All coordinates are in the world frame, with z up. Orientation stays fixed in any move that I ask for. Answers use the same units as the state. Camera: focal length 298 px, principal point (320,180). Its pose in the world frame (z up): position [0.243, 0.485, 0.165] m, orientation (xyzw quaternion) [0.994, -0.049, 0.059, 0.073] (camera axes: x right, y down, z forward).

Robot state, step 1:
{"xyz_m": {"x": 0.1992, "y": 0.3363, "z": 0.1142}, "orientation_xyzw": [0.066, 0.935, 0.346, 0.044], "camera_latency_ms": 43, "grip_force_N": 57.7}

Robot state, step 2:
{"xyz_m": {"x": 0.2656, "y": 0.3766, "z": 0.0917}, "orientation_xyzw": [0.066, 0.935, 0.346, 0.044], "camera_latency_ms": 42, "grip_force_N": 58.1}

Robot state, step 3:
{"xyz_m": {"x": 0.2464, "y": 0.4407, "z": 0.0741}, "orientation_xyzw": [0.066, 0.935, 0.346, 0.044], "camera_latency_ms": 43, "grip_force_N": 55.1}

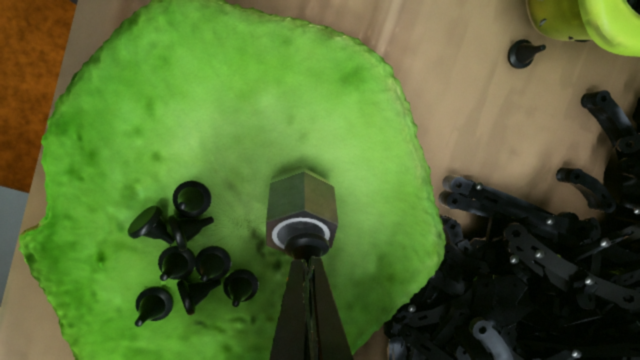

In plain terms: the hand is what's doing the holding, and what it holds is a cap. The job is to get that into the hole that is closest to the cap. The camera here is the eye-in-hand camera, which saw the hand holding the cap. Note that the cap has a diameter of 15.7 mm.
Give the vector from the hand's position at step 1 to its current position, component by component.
{"x": 0.0472, "y": 0.1044, "z": -0.0401}

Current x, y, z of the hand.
{"x": 0.2464, "y": 0.4407, "z": 0.0741}

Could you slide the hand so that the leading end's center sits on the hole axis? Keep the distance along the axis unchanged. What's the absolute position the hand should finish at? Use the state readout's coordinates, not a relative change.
{"x": 0.2444, "y": 0.4410, "z": 0.0741}
